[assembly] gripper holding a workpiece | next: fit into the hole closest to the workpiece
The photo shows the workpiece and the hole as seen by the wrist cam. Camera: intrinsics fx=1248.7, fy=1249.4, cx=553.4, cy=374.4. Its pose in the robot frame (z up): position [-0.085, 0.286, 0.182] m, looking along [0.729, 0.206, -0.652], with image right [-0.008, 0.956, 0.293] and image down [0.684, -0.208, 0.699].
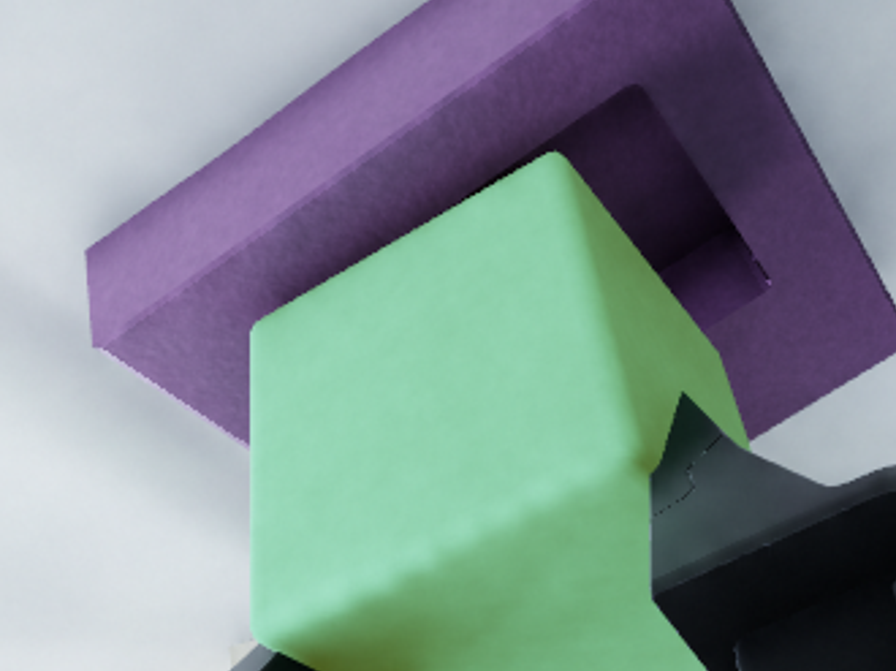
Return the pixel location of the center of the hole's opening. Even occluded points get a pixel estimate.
(568, 288)
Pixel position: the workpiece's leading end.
(496, 337)
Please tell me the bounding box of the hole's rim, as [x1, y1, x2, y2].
[328, 78, 774, 450]
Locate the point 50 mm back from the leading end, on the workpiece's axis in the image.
(539, 581)
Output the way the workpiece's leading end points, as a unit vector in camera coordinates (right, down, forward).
[-0.16, -0.74, 0.66]
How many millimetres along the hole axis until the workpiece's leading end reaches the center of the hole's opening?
7.7 mm
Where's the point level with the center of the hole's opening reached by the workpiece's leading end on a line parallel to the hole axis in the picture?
(484, 308)
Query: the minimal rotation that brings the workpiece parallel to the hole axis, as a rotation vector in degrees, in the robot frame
[-8, -1, 0]
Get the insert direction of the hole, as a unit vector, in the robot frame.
[0.00, 0.00, -1.00]
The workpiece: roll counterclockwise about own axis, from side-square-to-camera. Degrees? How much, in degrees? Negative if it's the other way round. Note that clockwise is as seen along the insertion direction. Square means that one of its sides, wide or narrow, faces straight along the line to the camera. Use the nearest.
26
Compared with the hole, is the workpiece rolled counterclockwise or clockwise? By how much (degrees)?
counterclockwise, 1°
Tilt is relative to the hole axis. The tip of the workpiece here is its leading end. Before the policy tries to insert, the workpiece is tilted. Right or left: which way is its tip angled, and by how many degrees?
Right, 8 degrees
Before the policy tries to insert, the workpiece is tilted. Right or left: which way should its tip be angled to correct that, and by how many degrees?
Left, 8 degrees
